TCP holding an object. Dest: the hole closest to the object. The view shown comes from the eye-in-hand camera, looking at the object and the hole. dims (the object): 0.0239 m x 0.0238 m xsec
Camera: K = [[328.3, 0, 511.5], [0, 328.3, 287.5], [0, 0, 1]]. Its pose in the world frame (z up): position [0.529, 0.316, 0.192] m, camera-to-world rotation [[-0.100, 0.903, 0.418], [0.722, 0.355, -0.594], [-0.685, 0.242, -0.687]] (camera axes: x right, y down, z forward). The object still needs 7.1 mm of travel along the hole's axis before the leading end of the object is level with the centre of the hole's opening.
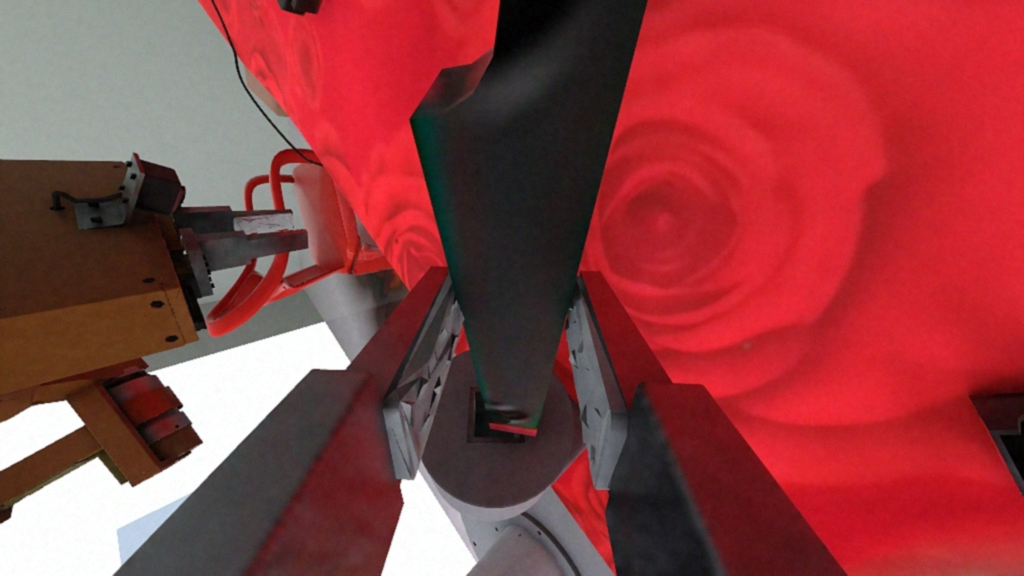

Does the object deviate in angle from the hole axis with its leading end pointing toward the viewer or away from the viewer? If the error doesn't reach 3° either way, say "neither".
Away
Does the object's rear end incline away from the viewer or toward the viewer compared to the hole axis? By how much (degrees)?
6° toward
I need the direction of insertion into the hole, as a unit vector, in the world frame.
[0.91, -0.27, -0.31]
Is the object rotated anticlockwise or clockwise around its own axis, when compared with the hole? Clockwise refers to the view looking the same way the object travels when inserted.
Clockwise
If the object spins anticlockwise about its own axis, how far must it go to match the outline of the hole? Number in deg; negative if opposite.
10
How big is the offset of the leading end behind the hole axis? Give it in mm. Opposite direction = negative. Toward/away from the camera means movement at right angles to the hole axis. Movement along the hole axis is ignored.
1.7
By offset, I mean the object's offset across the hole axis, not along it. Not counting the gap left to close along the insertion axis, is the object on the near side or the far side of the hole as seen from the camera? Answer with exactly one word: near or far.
far
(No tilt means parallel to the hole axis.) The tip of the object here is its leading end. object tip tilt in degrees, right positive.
4
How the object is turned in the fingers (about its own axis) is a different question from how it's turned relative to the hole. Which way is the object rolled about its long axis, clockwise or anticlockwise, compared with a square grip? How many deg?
7° clockwise
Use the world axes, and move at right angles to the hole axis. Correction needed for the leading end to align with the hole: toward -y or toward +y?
-y
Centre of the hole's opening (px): [496, 413]
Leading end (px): [516, 409]
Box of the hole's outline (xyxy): [472, 391, 519, 437]
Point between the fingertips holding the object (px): [514, 301]
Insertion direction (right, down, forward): [-0.07, 0.65, 0.76]
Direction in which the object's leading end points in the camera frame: [0.01, 0.58, 0.82]
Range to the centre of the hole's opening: 19.6 cm
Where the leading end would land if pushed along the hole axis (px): [515, 413]
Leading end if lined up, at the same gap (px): [496, 408]
